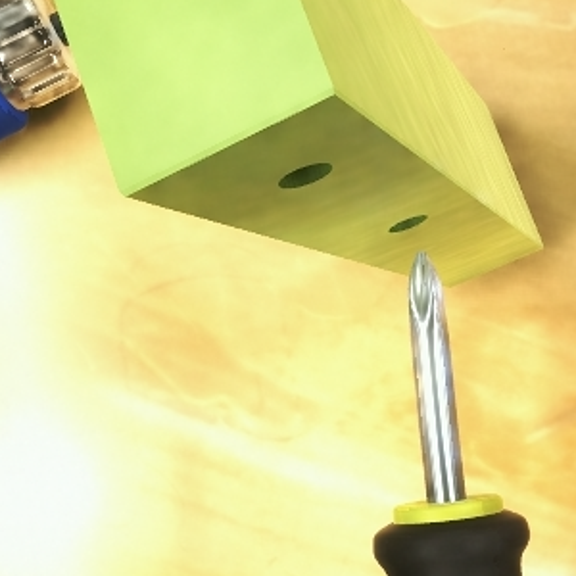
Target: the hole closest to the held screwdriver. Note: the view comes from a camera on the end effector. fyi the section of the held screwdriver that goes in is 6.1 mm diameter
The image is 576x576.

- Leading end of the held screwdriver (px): (421, 252)
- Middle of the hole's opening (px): (408, 224)
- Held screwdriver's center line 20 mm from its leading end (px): (433, 377)
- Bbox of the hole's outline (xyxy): [388, 215, 427, 232]
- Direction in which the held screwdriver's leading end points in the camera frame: [-0.10, -0.99, 0.14]
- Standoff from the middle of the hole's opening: 6.1 mm
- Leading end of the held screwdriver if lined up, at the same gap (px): (421, 258)
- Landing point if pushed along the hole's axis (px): (408, 217)
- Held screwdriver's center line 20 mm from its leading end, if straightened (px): (466, 370)
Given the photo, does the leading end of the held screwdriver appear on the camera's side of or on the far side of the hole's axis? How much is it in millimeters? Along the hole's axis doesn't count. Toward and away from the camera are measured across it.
4.4 mm to the camera's side
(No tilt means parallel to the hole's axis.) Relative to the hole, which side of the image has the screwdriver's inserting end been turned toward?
Right
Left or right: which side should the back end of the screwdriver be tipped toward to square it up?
Right
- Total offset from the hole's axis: 4.5 mm
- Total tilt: 15 degrees
